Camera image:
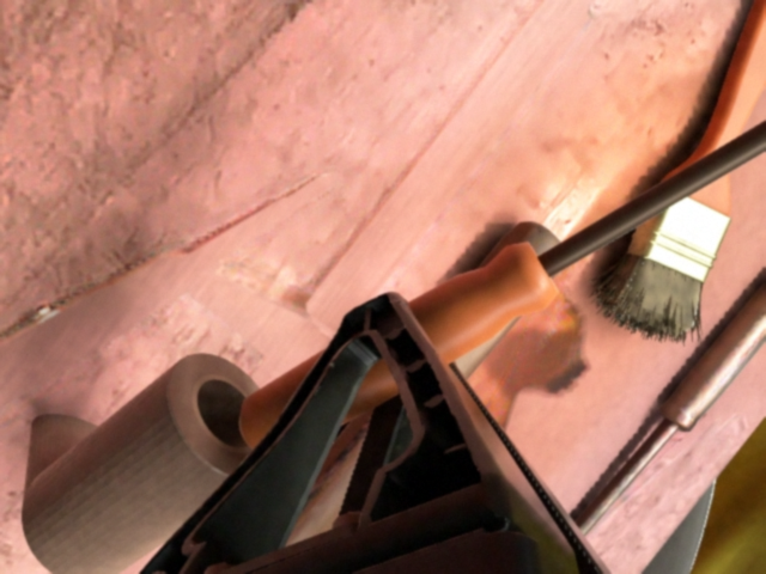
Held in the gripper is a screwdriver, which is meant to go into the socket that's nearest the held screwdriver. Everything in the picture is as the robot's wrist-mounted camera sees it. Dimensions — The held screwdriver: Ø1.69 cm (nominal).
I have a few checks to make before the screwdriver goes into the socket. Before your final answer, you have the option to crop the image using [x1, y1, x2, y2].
[100, 120, 510, 530]
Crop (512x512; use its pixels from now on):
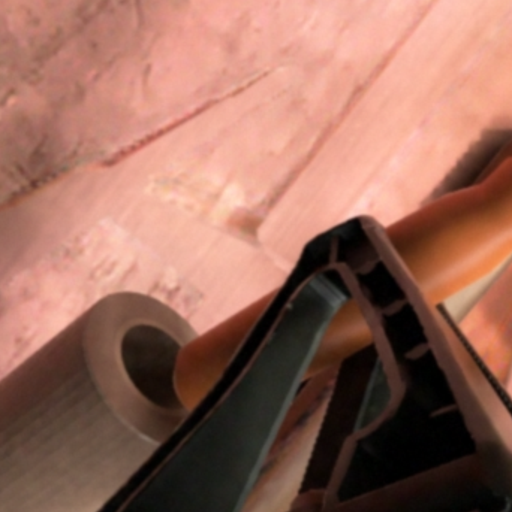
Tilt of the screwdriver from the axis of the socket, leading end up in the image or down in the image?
up
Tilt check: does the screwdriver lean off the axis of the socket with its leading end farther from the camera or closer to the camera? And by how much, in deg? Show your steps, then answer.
If it were straight, the screwdriver would be seen about 54° from end-on
It's seen about 58° from end-on
Its tail end leans 58 - 54 = 4° farther from the camera, so its leading end points closer to the camera
Final answer: 4° closer
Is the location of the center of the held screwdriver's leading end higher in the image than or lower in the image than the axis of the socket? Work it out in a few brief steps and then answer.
Leading end at [189, 391], socket at [159, 366]
Gap along the axis ≈ 2.5 mm
Pushed straight in, it lands at [180, 398]
Its miss has a component of 38.1 px down in the image
Scale that way ≈ 5.29 px/mm
Offset = 38.1 / 5.29 = 7.2 mm
Final answer: lower
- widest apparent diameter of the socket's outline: 96 px
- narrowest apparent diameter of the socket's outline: 60 px
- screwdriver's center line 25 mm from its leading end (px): [296, 330]
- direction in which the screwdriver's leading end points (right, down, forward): [-0.82, 0.50, 0.27]
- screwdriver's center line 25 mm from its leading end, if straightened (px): [285, 322]
